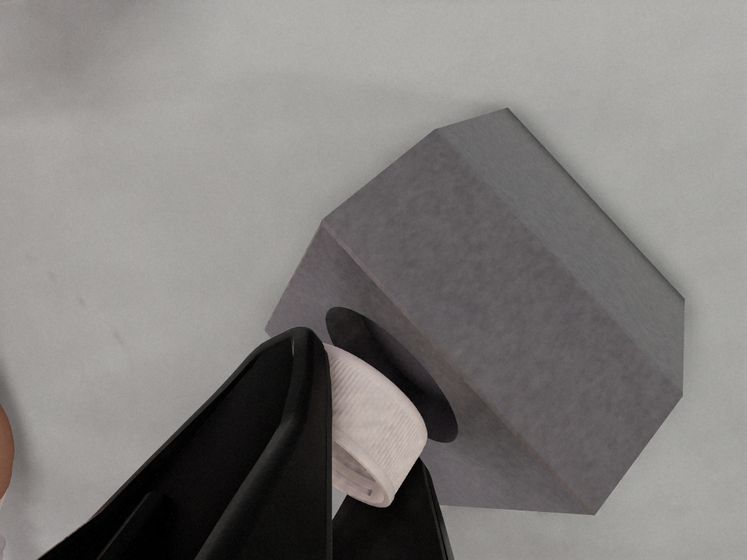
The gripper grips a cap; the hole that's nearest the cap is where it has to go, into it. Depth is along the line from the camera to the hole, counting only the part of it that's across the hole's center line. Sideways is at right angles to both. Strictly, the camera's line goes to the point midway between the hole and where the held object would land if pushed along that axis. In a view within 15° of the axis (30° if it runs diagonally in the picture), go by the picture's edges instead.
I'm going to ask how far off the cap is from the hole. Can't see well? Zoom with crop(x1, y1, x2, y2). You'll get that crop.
crop(240, 230, 480, 470)
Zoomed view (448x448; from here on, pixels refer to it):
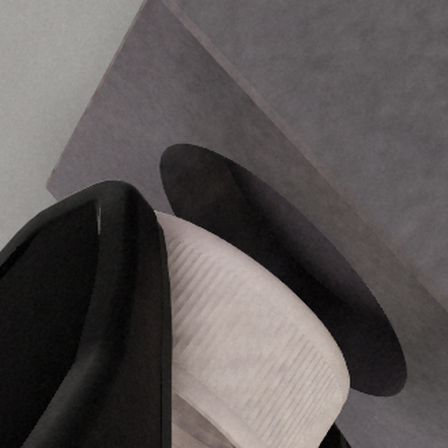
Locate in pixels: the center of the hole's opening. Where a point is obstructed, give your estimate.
(276, 272)
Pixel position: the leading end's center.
(229, 302)
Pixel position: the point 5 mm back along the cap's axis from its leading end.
(200, 341)
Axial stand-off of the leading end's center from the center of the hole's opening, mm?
6.0 mm
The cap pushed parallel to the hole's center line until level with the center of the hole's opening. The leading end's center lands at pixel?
(271, 262)
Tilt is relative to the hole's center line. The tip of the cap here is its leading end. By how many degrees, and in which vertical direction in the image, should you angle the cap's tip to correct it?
9° down
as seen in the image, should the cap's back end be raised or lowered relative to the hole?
it should be raised.
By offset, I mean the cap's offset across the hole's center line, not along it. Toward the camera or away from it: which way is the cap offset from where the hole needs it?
Toward
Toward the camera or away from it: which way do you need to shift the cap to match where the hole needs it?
Away
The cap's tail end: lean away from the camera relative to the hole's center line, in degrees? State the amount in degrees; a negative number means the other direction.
-3
